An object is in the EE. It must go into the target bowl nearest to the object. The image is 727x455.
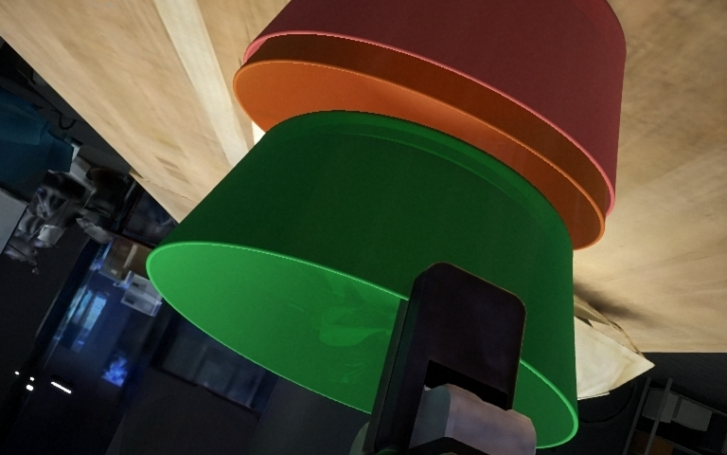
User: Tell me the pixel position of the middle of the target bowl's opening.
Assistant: (411, 168)

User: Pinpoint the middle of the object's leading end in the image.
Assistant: (409, 212)

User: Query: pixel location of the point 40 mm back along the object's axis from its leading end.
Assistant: (361, 334)

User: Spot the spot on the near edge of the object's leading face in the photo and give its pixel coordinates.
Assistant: (446, 128)

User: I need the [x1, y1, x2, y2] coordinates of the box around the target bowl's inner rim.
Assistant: [238, 61, 599, 248]

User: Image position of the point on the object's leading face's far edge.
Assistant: (385, 268)

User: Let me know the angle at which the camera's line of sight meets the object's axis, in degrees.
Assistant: 63.2 degrees

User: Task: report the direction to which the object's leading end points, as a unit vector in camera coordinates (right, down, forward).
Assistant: [0.36, -0.84, 0.41]

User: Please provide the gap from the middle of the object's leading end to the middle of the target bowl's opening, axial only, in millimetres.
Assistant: 14.6 mm

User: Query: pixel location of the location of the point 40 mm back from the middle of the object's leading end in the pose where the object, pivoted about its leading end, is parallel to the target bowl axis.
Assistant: (356, 337)

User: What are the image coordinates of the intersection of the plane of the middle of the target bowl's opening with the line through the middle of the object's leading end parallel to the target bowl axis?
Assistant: (428, 169)

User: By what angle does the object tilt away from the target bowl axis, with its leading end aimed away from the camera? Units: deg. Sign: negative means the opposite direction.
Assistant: 13.7

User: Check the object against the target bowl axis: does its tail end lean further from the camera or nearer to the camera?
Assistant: Nearer

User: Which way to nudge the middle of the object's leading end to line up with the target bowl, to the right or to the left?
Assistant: Left

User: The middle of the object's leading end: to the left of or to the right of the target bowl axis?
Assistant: Right

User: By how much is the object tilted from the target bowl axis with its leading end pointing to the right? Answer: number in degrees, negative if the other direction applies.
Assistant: -1.3

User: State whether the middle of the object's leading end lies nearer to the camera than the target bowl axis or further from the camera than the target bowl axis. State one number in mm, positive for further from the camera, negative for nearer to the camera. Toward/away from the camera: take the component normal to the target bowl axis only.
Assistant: -5.8

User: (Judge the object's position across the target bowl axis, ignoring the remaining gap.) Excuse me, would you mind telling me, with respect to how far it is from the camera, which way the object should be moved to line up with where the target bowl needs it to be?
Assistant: Farther from the camera

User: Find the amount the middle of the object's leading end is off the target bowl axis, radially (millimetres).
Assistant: 7.6 mm
